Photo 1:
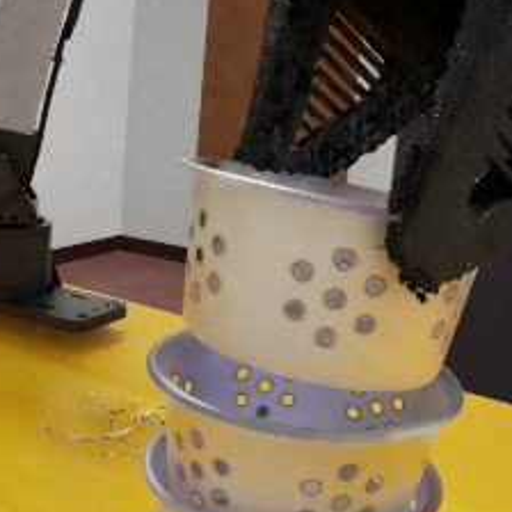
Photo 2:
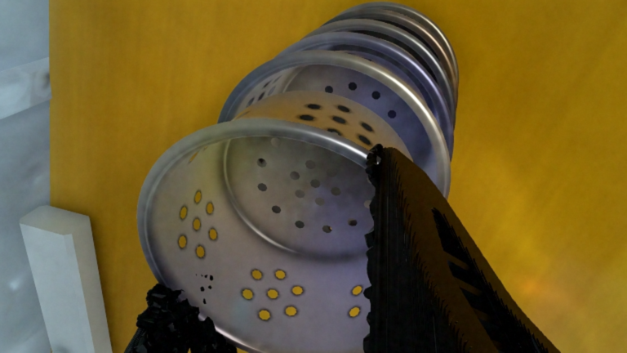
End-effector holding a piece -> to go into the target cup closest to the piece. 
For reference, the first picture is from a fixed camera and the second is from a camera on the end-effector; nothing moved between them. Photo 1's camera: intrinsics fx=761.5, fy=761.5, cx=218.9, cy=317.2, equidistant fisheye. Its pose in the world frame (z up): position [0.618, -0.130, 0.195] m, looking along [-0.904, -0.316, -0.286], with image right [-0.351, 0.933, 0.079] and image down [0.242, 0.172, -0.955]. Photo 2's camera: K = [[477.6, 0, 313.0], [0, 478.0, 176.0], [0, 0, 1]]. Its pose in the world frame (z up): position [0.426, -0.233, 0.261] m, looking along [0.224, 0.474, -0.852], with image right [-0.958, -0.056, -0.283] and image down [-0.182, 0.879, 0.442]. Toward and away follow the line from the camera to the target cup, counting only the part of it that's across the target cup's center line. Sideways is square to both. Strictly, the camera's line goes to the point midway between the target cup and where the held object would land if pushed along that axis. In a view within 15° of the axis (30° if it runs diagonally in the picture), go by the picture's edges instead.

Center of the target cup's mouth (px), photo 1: [307, 366]
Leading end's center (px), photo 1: [310, 345]
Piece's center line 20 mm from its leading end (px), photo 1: [329, 261]
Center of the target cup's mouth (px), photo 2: [323, 174]
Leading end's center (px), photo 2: [315, 182]
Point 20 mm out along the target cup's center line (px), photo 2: [304, 207]
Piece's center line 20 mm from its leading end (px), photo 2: [299, 223]
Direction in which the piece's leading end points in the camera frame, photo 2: [0.22, -0.53, 0.82]
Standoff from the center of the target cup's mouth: 5 mm
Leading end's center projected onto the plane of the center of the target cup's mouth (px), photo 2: [320, 174]
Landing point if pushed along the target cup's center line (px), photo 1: [307, 368]

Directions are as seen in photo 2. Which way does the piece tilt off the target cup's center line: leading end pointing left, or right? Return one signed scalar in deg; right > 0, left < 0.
-6

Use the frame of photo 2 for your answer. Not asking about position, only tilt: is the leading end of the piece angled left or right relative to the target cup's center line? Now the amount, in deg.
6 deg left

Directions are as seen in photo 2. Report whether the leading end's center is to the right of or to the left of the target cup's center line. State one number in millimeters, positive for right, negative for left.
-1

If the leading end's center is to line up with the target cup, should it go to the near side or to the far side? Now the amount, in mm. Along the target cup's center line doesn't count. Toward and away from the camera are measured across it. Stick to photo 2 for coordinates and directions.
1 mm to the near side

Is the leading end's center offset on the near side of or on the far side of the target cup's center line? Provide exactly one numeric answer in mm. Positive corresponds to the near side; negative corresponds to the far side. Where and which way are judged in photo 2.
-1

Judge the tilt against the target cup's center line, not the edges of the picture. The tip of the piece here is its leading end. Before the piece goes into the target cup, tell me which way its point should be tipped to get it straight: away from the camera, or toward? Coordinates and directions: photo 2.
Away

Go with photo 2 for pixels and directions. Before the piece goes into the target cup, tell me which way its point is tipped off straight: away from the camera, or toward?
Toward

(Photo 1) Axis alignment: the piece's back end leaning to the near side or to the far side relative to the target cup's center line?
Far side

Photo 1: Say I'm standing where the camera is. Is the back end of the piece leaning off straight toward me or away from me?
Away

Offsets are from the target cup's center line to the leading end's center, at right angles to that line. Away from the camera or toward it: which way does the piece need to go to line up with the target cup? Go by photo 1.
away

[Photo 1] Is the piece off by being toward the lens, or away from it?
Toward the lens, 1 mm.
